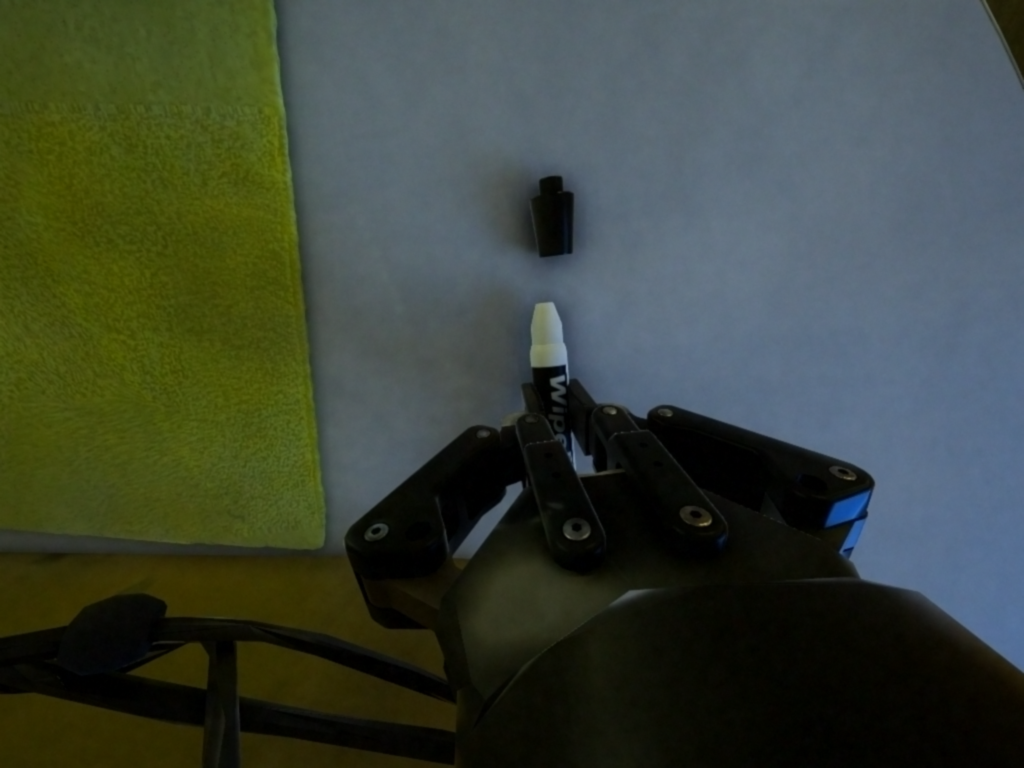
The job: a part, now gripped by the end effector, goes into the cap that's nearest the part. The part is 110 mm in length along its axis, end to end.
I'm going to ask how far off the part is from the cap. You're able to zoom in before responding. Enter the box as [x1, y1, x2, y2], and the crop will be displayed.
[470, 200, 680, 410]
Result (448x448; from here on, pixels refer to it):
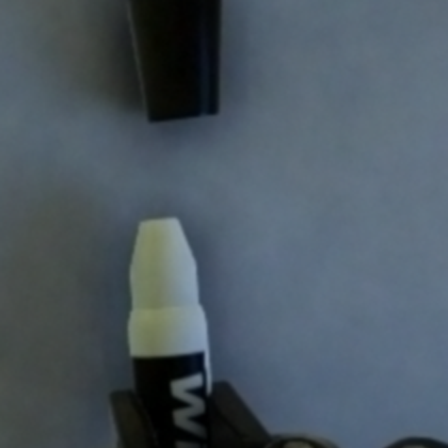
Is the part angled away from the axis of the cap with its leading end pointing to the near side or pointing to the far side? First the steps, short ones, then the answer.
Leading end at (159, 220)
50 mm back along its center line: (175, 446)
If it were straight, that would be at (176, 431)
The difference has a component of 18.7 px to the near side
At about 1.77 px/mm, that's 18.7 / 1.77 = 10.6 mm
Its back end leans asin(10.6 / 50) = 12° that way, so its leading end points to the far side
Answer: Far side
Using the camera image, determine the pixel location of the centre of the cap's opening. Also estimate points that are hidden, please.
(183, 117)
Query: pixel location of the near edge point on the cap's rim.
(183, 117)
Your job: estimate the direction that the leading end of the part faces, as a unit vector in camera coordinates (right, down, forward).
[-0.09, -0.99, -0.14]
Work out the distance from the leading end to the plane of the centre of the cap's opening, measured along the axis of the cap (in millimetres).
20.3 mm
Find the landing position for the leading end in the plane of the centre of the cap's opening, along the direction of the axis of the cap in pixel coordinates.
(150, 121)
